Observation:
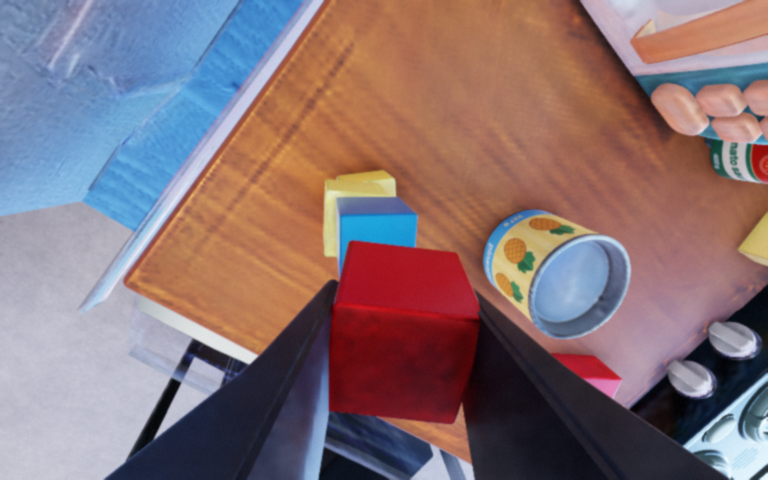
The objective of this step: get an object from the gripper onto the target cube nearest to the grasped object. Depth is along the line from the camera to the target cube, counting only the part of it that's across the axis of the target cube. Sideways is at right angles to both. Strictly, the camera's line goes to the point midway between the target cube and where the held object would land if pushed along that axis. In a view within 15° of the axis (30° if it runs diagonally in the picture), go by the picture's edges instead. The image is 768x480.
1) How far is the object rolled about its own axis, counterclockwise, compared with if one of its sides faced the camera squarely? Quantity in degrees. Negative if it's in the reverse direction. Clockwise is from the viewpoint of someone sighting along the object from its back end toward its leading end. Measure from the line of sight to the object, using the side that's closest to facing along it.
-12
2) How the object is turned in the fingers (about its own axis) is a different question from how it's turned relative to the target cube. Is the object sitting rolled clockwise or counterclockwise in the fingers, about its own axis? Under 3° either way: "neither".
Clockwise
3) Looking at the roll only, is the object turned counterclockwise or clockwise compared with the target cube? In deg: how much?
6° clockwise
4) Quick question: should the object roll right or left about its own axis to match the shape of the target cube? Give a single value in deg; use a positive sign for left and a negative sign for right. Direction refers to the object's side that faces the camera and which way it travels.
+6
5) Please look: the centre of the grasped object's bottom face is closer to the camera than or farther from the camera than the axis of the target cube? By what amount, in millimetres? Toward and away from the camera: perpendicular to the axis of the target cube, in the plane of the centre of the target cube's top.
2 mm closer
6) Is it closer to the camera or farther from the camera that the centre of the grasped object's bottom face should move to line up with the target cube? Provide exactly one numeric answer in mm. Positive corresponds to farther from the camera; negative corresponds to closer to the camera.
+2
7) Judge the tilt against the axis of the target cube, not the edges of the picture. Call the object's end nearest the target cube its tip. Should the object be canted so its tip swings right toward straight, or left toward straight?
Left
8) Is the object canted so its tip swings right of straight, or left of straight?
Right
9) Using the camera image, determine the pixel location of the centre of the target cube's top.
(378, 251)
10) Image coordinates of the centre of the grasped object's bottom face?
(395, 291)
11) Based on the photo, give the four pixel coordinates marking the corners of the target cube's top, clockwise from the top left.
(339, 214), (418, 213), (413, 284), (340, 289)
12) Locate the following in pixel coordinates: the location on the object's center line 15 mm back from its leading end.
(397, 325)
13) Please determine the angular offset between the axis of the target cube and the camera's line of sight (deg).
24
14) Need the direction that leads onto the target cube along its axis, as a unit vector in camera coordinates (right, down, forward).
[-0.19, -0.34, 0.92]
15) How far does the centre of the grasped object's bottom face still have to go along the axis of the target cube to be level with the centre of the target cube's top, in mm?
34 mm
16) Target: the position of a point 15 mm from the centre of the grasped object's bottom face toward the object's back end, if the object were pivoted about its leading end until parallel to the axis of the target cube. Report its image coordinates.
(409, 321)
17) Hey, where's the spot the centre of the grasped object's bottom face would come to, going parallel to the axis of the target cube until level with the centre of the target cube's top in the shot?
(375, 248)
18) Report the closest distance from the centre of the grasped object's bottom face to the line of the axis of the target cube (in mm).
2
